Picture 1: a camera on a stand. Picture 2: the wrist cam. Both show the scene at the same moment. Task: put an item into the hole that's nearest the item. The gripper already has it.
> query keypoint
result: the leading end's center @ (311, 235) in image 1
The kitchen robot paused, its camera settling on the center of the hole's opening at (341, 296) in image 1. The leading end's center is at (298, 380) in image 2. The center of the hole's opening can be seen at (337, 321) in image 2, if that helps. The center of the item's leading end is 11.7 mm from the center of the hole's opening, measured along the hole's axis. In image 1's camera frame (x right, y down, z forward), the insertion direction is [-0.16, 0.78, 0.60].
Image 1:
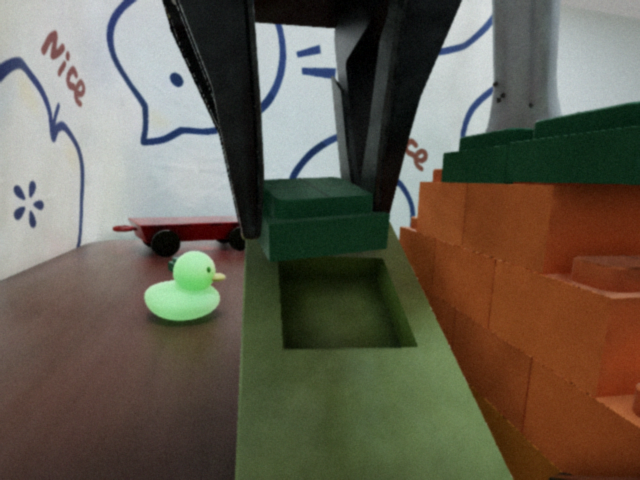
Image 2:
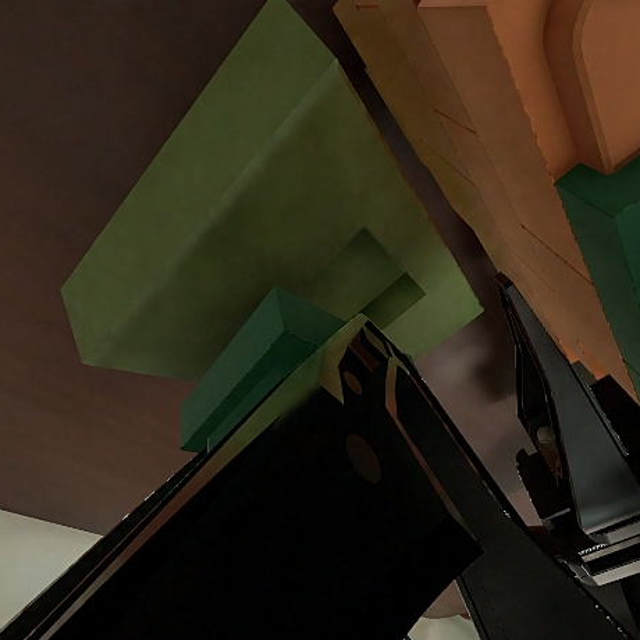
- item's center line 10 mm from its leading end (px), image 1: (312, 200)

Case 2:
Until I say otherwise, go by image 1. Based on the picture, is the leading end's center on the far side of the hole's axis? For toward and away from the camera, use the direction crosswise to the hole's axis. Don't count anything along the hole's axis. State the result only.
yes

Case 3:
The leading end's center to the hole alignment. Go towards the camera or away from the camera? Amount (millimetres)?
9.5 mm towards
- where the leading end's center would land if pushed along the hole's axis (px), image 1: (306, 265)
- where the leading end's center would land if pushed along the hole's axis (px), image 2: (273, 332)
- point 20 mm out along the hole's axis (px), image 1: (356, 241)

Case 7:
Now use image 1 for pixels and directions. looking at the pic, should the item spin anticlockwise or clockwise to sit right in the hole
clockwise
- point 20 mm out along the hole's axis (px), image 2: (383, 396)
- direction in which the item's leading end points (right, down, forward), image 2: [-0.22, -0.79, 0.57]
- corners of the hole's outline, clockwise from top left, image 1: (277, 254), (382, 258), (418, 347), (283, 349)

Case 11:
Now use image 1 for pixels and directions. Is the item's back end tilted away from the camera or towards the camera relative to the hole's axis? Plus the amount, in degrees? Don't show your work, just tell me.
16° away

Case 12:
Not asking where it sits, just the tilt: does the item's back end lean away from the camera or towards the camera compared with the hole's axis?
away

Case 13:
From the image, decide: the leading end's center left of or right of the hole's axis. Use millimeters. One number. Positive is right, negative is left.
-12.0

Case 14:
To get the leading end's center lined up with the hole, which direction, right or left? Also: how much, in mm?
12.0 mm right
